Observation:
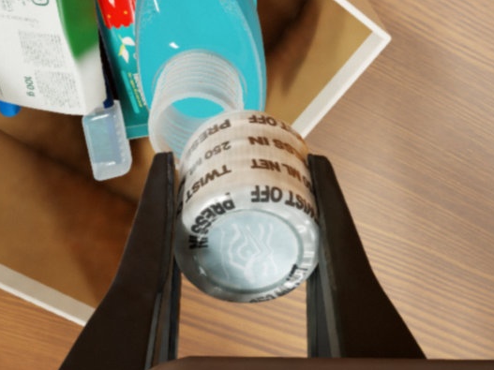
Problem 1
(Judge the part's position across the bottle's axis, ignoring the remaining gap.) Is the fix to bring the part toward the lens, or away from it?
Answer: Toward the lens, 6 mm.
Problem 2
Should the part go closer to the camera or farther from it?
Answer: Closer
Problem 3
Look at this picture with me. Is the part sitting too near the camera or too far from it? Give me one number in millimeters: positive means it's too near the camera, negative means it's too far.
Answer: -6 mm
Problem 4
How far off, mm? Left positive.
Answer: -13 mm
